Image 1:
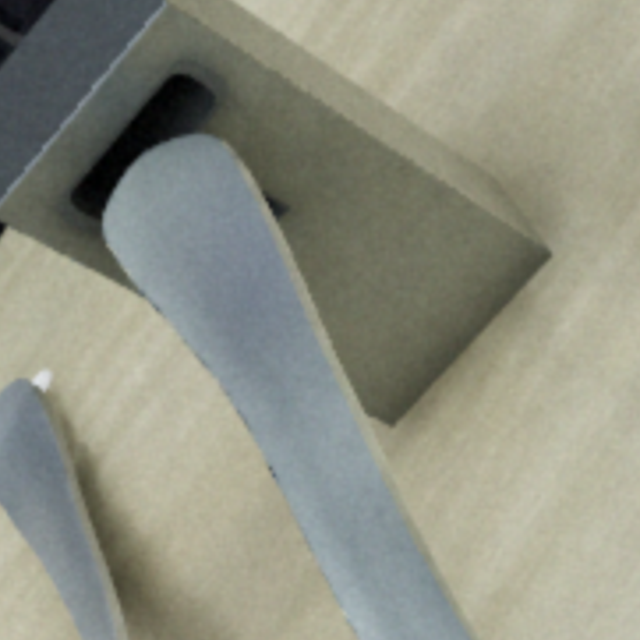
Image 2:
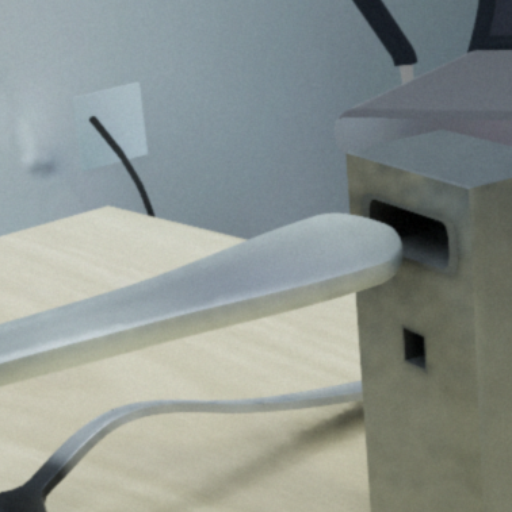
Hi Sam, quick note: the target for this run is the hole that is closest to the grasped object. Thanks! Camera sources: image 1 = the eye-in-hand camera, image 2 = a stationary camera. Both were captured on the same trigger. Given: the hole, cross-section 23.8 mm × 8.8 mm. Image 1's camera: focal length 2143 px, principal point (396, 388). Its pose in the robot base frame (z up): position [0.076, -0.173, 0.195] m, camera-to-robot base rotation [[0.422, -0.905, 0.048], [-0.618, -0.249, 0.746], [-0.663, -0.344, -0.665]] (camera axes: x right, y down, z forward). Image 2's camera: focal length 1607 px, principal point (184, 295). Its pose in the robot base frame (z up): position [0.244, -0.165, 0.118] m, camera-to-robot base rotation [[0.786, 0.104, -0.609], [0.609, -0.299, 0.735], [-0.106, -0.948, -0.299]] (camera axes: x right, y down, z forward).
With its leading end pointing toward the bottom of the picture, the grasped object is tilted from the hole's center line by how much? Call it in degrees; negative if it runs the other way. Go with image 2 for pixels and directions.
-3
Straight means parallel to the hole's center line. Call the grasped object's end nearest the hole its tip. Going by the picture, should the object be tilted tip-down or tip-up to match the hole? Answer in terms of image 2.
tip-down
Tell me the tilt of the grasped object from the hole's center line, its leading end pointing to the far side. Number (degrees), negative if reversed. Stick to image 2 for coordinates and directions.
-1
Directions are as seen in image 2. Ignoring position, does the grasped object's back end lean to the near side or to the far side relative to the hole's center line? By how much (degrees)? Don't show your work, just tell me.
far side, 1 deg
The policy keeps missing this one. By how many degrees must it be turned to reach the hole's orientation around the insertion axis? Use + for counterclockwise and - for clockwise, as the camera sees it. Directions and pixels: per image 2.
14°
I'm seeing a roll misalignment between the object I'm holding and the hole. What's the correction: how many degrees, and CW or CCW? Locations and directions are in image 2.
14° CCW
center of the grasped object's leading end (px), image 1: (149, 159)
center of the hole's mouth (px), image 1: (143, 149)
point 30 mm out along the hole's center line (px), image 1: (217, 281)
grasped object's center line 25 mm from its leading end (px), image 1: (216, 274)
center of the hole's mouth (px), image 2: (407, 234)
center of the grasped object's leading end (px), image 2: (393, 235)
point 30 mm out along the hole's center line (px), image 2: (257, 272)
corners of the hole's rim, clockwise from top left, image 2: (368, 197), (447, 223), (450, 273), (371, 244)
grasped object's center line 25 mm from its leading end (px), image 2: (267, 274)
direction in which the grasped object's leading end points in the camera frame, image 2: [0.88, -0.27, 0.38]
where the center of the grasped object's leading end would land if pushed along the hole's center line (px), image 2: (408, 231)
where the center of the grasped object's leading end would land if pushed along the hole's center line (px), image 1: (142, 146)
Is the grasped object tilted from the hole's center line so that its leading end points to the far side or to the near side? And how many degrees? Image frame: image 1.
near side, 3 deg
